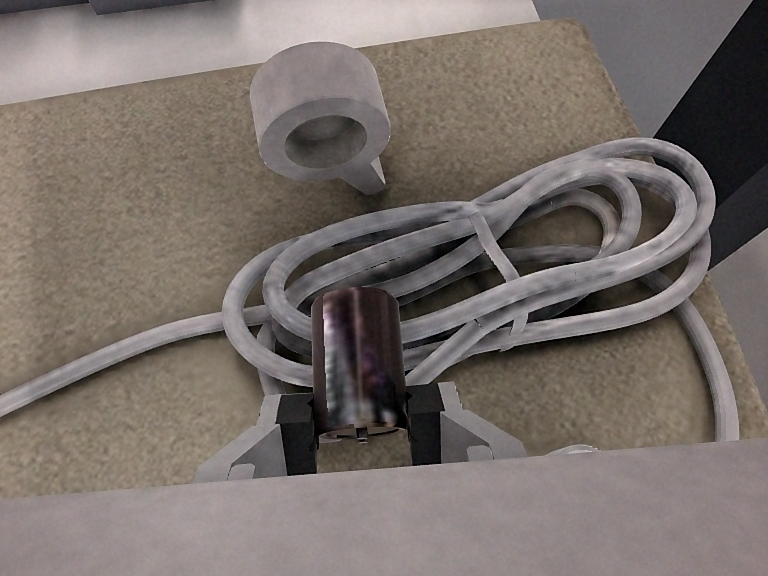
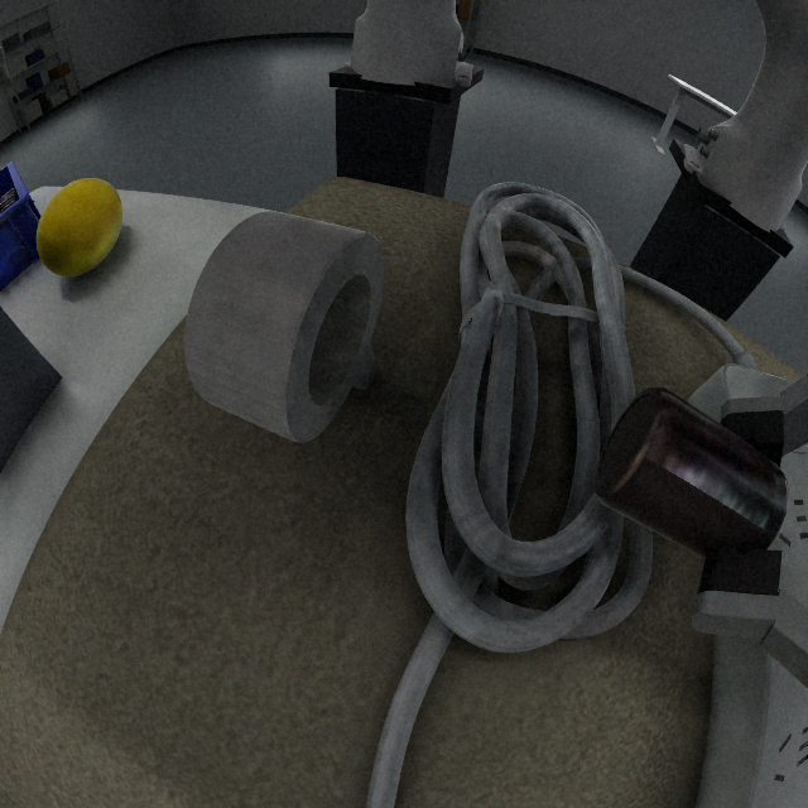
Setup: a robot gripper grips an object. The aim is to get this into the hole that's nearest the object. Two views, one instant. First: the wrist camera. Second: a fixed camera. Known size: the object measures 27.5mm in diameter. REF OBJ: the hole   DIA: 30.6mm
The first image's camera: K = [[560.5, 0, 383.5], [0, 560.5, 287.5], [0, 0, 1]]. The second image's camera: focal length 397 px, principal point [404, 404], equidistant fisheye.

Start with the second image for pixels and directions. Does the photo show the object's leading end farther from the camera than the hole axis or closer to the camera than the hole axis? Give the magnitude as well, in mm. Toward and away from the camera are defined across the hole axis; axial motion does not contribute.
closer, 5.5 mm

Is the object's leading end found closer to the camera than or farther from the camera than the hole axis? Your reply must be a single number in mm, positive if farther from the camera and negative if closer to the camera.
-5.5

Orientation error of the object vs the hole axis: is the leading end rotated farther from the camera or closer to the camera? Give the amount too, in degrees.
farther, 5 degrees

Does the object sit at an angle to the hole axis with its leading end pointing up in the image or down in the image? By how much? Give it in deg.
up, 7 degrees

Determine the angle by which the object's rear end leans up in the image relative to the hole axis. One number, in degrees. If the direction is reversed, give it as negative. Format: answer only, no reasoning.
-7
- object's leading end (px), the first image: [354, 301]
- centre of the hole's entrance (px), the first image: [326, 143]
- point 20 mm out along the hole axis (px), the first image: [336, 189]
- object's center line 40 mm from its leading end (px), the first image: [362, 430]
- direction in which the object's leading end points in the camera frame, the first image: [-0.07, -0.93, 0.37]
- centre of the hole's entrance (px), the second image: [342, 341]
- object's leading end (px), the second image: [625, 441]
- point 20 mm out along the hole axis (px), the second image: [427, 371]
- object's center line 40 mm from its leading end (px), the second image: [747, 514]
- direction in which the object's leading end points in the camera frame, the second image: [-0.87, -0.46, 0.19]
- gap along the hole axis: 64.4 mm
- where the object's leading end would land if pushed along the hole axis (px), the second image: [336, 333]
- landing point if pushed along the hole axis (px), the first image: [318, 135]
